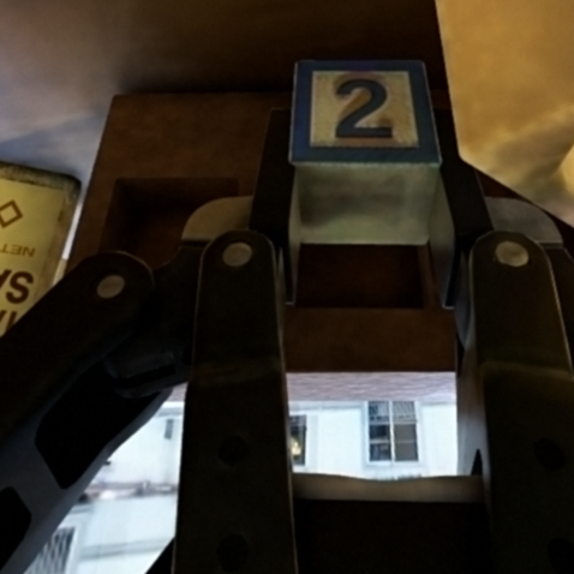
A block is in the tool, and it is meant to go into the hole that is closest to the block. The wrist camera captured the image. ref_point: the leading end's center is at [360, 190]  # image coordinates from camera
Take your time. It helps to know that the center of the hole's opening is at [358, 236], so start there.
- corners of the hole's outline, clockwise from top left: [293, 175], [419, 173], [435, 308], [289, 309]
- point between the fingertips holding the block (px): [360, 139]
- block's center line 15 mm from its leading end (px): [361, 151]
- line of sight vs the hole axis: 22°
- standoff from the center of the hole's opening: 9.6 mm
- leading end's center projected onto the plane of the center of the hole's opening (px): [359, 206]
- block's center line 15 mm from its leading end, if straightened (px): [361, 160]

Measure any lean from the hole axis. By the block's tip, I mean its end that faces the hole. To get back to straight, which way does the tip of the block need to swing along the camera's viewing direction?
Away from the camera

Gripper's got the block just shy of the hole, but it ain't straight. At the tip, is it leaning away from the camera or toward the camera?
Toward

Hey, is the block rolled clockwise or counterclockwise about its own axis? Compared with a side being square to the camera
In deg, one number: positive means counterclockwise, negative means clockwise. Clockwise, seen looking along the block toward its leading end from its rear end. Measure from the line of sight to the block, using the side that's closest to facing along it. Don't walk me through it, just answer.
4

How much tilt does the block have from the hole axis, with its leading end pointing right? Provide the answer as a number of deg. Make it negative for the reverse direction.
1

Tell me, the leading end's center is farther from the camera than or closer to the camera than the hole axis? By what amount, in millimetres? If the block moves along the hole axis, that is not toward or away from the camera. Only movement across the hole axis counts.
8.1 mm farther
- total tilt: 9°
